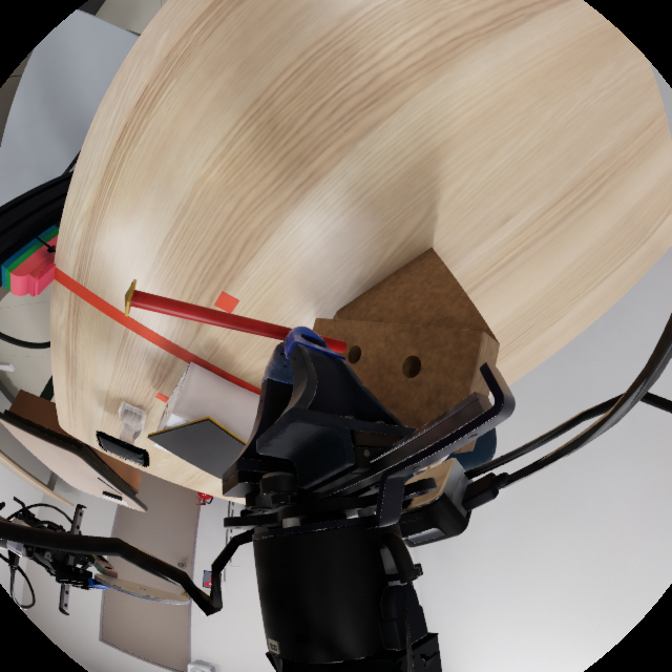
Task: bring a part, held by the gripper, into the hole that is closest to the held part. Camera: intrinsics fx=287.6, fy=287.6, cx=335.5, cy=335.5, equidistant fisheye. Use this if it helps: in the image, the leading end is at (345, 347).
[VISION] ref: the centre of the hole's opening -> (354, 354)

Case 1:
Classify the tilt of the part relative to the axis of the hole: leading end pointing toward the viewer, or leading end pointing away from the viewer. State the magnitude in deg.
1° away
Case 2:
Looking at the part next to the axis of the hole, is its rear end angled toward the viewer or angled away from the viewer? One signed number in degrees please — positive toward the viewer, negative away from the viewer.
1
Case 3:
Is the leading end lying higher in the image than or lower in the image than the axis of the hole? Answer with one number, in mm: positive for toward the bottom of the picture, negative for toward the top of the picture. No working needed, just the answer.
-3
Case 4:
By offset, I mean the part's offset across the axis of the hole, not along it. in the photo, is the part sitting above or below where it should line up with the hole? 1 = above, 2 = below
1
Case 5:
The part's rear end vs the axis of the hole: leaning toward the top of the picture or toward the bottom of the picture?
Down
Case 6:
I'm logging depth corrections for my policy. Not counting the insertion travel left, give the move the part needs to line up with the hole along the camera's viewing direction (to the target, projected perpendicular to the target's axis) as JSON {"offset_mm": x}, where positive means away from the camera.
{"offset_mm": 2}
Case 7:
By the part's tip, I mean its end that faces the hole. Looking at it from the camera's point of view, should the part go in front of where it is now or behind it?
behind
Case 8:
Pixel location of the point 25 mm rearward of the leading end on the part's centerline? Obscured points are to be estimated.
(314, 340)
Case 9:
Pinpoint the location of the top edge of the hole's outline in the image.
(357, 345)
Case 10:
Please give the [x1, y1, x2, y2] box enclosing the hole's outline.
[347, 345, 361, 363]
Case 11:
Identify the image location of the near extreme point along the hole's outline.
(360, 356)
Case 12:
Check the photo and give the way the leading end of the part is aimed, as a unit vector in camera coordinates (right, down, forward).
[0.76, 0.19, 0.62]
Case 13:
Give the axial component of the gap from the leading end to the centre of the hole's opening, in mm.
12
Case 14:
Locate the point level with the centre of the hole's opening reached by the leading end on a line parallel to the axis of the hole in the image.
(357, 351)
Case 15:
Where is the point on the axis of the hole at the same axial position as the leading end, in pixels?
(342, 350)
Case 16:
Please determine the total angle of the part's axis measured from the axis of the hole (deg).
4
